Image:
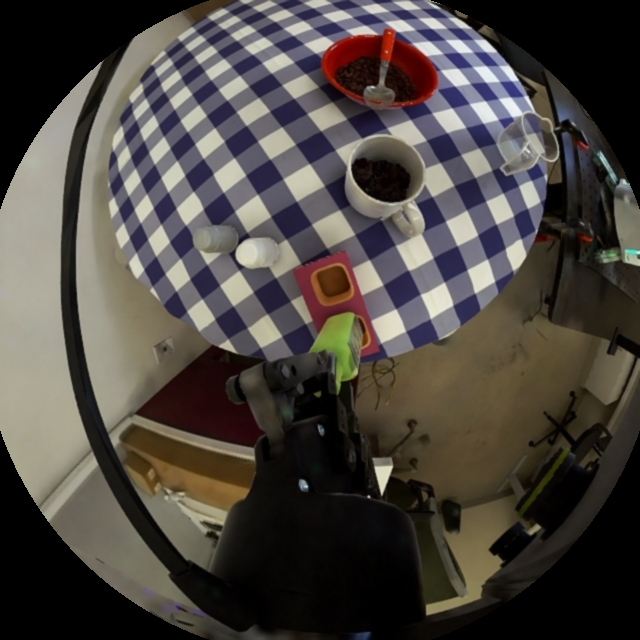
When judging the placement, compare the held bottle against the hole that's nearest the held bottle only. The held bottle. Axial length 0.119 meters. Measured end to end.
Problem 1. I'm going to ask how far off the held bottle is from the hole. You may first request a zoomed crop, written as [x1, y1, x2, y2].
[290, 290, 390, 390]
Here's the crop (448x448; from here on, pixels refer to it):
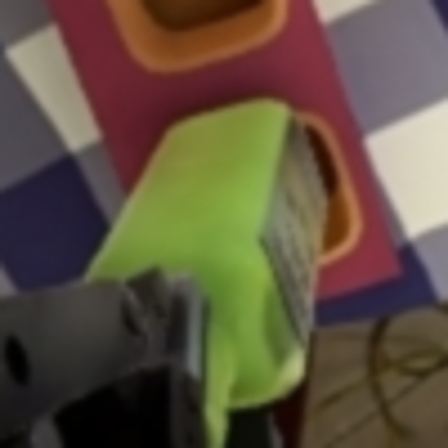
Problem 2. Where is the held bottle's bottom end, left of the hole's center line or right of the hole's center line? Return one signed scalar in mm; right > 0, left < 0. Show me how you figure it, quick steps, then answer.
Leading end at x=245, y=174, hole at x=272, y=200
Gap along the axis ≈ 11.2 mm
Pushed straight in, it lands at x=245, y=160
Its miss has a component of 25.0 px left
Scale that way ≈ 3.59 px/mm
Offset = 25.0 / 3.59 = 7.0 mm
=> -7.0
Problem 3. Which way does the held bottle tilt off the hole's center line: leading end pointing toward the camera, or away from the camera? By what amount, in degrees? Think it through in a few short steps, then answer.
Leading end at x=245, y=174
50 mm back along its center line: x=215, y=265
If it were straight, that would be at x=246, y=251
The difference has a component of 13.0 px away from the camera
At about 4.08 px/mm, that's 13.0 / 4.08 = 3.2 mm
Its tail end leans asin(3.2 / 50) = 4° that way, so its leading end points toward the camera
=> 4 deg toward
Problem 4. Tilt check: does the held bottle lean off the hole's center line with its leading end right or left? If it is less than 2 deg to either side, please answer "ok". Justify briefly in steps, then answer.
Leading end at x=245, y=174
50 mm back along its center line: x=215, y=265
If it were straight, that would be at x=246, y=251
The difference has a component of 32.0 px left
At about 4.49 px/mm, that's 32.0 / 4.49 = 7.1 mm
Its tail end leans asin(7.1 / 50) = 8° that way, so its leading end points right
=> Right
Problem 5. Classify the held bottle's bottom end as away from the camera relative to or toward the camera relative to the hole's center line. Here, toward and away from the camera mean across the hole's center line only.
Toward
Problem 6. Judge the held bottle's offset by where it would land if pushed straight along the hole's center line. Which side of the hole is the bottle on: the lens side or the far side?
the lens side
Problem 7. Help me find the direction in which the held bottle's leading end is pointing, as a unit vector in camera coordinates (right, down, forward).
[0.23, -0.37, 0.90]
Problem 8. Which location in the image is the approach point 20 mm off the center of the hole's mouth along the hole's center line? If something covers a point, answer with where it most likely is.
x=274, y=228
